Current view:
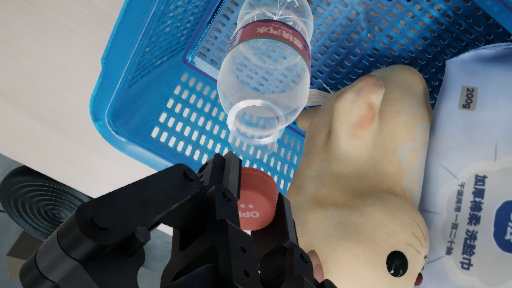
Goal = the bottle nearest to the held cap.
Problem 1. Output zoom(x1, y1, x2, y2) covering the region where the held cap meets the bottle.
zoom(160, 60, 350, 250)
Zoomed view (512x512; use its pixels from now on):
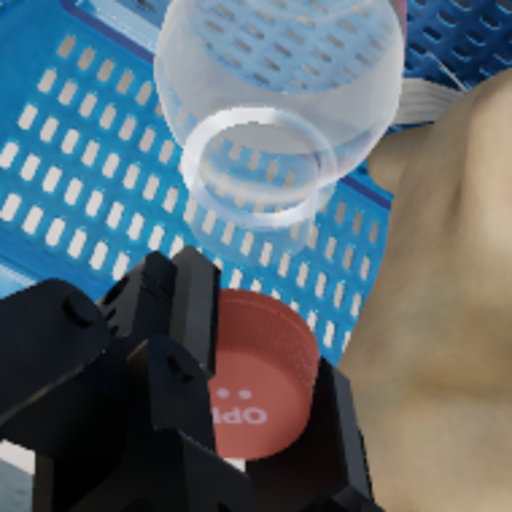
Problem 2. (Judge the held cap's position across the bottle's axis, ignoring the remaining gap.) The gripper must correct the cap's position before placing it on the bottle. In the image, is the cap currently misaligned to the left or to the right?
To the right
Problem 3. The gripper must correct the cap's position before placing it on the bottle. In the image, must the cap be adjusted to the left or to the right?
To the left
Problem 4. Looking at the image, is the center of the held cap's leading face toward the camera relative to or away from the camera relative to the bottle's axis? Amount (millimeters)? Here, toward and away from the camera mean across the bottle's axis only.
Away, 11.5 mm
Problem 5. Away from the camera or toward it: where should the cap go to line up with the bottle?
Toward it
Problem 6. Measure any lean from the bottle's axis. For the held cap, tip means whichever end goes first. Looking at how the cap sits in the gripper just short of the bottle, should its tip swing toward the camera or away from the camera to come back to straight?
Its tip should swing 5° toward the camera.
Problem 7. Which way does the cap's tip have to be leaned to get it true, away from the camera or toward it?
Toward
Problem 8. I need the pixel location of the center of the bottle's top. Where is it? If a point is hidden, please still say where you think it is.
(258, 172)
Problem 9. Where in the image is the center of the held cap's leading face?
(241, 349)
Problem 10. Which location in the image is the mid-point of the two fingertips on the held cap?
(232, 360)
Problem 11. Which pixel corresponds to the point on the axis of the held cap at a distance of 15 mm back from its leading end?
(228, 407)
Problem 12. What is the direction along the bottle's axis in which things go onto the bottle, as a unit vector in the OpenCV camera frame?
[0.12, -0.65, 0.75]
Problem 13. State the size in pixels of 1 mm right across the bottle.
4.9
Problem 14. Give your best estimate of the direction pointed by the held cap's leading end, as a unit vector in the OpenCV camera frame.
[0.14, -0.58, 0.80]
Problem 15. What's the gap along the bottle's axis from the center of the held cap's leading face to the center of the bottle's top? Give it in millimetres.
37.8 mm
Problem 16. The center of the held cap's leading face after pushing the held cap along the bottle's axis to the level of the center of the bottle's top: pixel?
(264, 217)
